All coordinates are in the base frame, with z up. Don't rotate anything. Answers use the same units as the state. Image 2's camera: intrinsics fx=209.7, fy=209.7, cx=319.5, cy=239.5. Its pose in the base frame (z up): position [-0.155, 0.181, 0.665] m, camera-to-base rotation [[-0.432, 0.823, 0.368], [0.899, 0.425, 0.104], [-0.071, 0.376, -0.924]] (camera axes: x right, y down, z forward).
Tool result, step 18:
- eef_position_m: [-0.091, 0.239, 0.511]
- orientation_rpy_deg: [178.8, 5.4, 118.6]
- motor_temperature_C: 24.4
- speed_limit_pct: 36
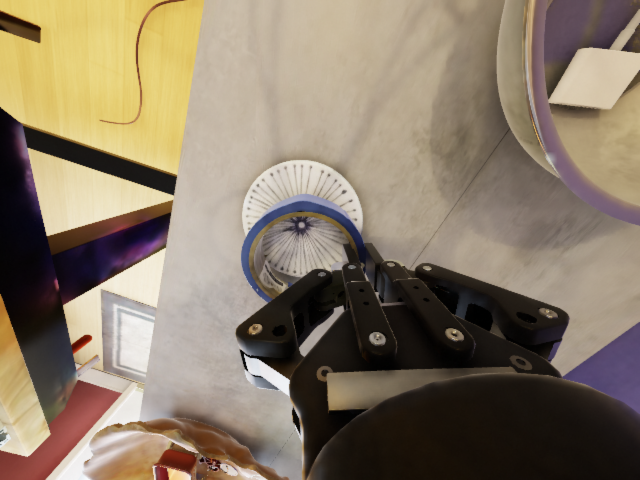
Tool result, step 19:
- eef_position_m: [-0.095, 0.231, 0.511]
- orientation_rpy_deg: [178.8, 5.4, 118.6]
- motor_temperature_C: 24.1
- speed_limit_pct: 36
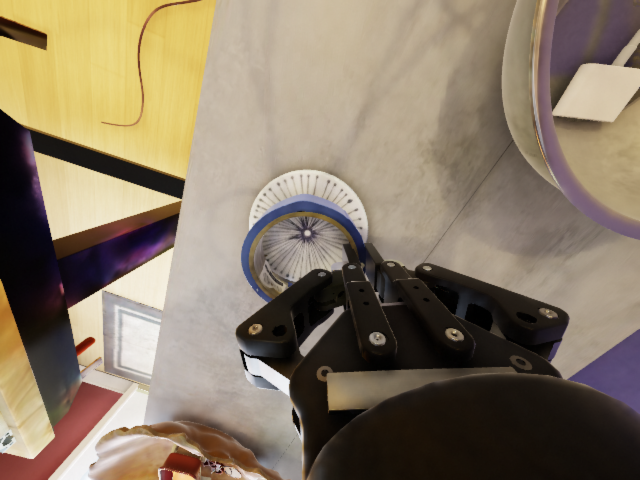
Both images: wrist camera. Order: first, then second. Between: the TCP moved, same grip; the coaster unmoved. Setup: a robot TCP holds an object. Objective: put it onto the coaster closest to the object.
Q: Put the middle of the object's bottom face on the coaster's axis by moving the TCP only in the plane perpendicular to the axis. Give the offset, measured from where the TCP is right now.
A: [-0.011, -0.005, 0.000]
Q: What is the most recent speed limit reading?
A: 36%
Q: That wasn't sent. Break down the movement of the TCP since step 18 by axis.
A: [-0.004, -0.008, 0.000]
